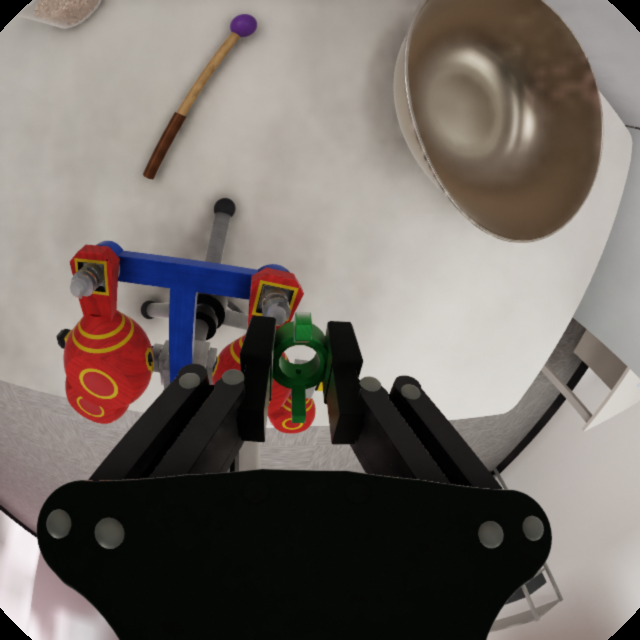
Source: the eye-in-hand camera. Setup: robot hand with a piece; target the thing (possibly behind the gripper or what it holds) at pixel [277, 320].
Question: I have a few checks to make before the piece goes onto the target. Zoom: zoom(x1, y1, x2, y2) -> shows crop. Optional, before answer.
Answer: zoom(230, 280, 360, 410)
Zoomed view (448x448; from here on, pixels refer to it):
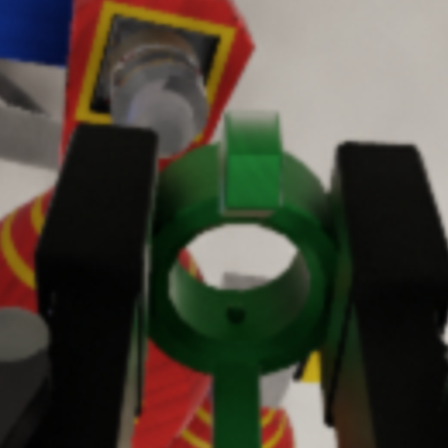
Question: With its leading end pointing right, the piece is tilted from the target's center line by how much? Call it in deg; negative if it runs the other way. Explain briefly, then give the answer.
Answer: Leading end at (235, 228)
10 mm back along its center line: (239, 287)
If it were straight, that would be at (248, 300)
The difference has a component of 7.1 px left
At about 12.05 px/mm, that's 7.1 / 12.05 = 0.6 mm
Its tail end leans asin(0.6 / 10) = 3° that way, so its leading end points right
Final answer: 3
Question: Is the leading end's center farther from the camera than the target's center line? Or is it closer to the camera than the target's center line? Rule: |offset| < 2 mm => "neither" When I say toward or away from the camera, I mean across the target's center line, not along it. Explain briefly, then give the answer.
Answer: Leading end at (235, 228), target at (162, 139)
Gap along the axis ≈ 18.8 mm
Pushed straight on, it lands at (217, 121)
Its miss has a component of 11.1 px closer to the camera
Scale that way ≈ 7.98 px/mm
Offset = 11.1 / 7.98 = 1.4 mm
Final answer: neither
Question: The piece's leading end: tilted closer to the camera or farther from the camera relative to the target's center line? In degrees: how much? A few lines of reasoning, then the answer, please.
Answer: If it were straight, the piece would be seen about 38° from end-on
It's seen about 29° from end-on
Its tail end leans 38 - 29 = 9° closer to the camera, so its leading end points farther from the camera
Final answer: farther, 9 deg
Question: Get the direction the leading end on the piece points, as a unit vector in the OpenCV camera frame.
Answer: [-0.10, -0.41, 0.91]
